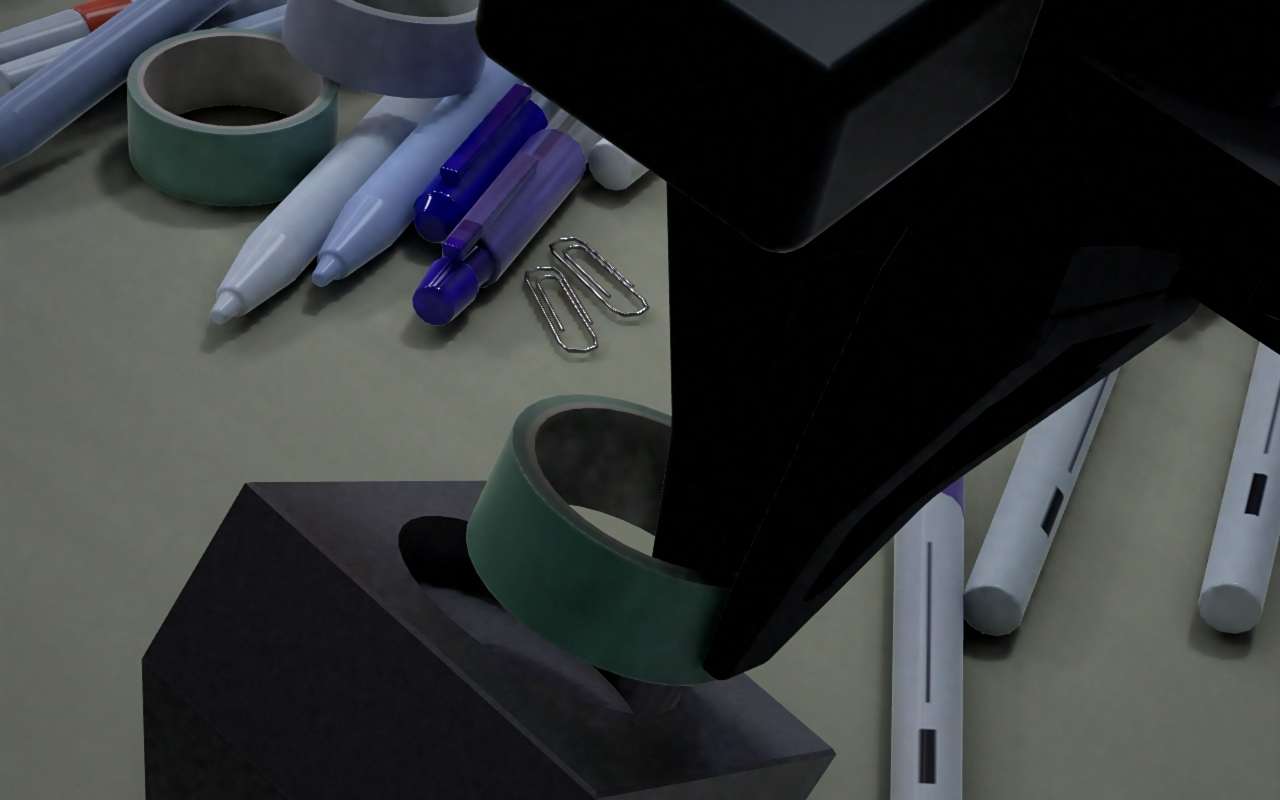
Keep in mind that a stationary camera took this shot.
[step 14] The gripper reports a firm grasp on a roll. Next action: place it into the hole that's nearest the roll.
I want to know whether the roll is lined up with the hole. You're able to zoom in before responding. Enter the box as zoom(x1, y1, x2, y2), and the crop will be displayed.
zoom(140, 190, 750, 800)
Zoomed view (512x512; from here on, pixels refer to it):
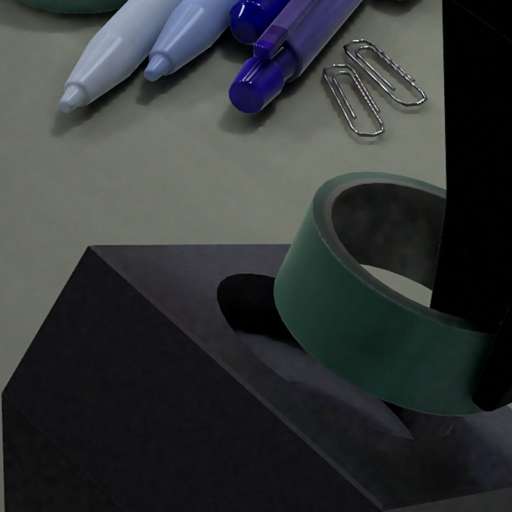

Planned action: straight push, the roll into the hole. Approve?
Not yet. Swing the roll's rear end 5 deg to the right and 11 deg away from the viewer, pivoting on its leading end. Shift the roll 6.0 mm to the left and 5.6 mm away from the viewer. Then push it straight in.

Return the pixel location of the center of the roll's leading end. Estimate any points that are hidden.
(394, 331)

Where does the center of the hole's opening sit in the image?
(336, 354)

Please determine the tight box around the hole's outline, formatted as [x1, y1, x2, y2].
[216, 273, 454, 439]

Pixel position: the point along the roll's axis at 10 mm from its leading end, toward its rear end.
(418, 283)

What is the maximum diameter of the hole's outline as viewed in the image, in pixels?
274

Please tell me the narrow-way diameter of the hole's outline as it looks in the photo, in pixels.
94

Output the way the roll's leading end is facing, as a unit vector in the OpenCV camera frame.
[-0.39, 0.80, 0.45]

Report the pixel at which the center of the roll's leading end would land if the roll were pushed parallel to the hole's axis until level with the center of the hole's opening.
(361, 383)
